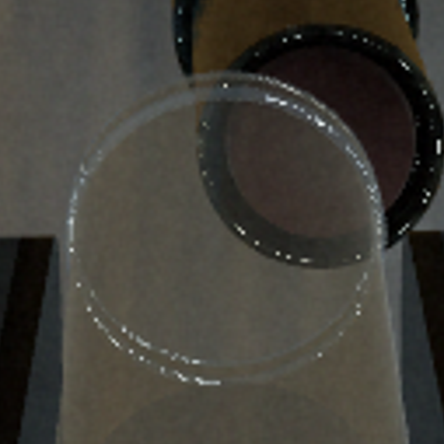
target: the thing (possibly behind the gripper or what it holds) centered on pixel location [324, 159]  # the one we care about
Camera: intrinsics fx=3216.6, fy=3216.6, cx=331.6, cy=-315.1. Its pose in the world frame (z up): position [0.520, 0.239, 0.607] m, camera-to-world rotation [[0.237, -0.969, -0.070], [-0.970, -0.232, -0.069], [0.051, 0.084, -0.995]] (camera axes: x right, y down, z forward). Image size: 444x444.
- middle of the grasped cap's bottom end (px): [225, 219]
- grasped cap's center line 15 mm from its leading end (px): [227, 324]
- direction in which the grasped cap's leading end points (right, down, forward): [-0.04, -0.21, 0.98]
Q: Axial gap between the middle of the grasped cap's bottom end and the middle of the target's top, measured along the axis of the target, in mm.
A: Hard to tell from nearly end-on: probably 0 to 19 mm. A side view would settle it.
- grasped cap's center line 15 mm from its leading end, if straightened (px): [230, 290]
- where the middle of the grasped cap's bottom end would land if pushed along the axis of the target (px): [223, 199]
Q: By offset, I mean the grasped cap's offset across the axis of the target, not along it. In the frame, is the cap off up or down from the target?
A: down
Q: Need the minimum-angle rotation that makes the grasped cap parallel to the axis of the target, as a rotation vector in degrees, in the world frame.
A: [-1, 7, 0]
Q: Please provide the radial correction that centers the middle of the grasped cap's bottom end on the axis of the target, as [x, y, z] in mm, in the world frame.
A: [3.7, -5.2, 0.0]
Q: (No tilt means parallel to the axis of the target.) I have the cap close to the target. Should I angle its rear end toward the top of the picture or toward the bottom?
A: Top
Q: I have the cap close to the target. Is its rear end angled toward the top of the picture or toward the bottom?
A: Bottom
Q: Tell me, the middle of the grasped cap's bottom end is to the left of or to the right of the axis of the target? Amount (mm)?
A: 6.0 mm left
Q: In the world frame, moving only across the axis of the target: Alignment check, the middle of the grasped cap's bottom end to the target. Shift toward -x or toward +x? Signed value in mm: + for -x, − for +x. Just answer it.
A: -3.7
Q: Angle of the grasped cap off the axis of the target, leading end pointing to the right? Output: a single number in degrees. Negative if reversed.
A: 0.4
